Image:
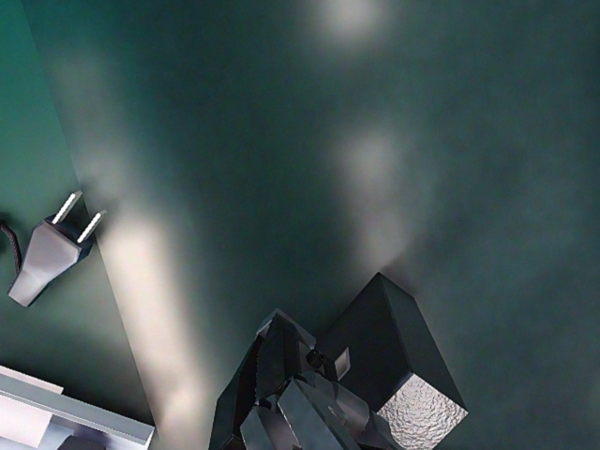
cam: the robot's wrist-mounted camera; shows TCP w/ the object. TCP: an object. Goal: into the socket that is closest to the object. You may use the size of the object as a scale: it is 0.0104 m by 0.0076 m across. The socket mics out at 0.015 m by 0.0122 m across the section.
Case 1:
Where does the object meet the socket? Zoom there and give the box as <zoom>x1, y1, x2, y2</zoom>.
<zoom>240, 270, 370, 400</zoom>
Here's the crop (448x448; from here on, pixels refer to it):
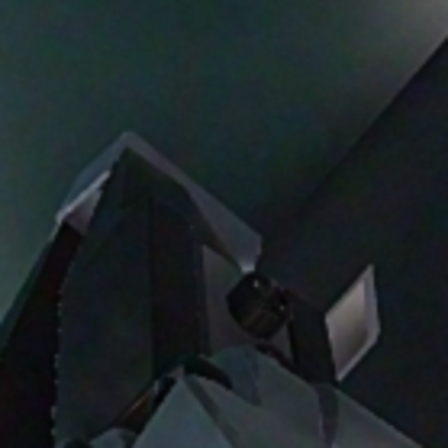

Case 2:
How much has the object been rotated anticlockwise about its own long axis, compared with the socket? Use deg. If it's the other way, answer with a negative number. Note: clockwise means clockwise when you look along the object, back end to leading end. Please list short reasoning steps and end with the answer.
Across its leading end, its midline runs from [200, 311] to [258, 264]
Matched to the socket, that would run from [198, 320] to [260, 255]
So it's rolled about 18° clockwise
Answer: -18

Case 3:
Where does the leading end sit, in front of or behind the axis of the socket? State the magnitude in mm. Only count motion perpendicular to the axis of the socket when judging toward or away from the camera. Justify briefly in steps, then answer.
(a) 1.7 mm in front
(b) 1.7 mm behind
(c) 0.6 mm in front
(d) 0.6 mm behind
Leading end at [229, 288], socket at [323, 357]
Gap along the axis ≈ 13.7 mm
Pushed straight in, it lands at [329, 358]
Its miss has a component of 5.6 px toward the viewer
Scale that way ≈ 3.32 px/mm
Offset = 5.6 / 3.32 = 1.7 mm
Answer: a

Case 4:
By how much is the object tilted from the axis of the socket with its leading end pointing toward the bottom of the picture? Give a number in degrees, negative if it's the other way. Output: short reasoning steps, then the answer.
Leading end at [229, 288]
10 mm back along its center line: [158, 231]
If it were straight, that would be at [155, 236]
The difference has a component of 6.6 px toward the top of the picture
At about 9.52 px/mm, that's 6.6 / 9.52 = 0.7 mm
Its back end leans asin(0.7 / 10) = 4° that way, so its leading end points toward the bottom of the picture
Answer: 4
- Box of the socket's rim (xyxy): [280, 280, 369, 437]
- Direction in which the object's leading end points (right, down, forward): [0.76, 0.64, 0.10]
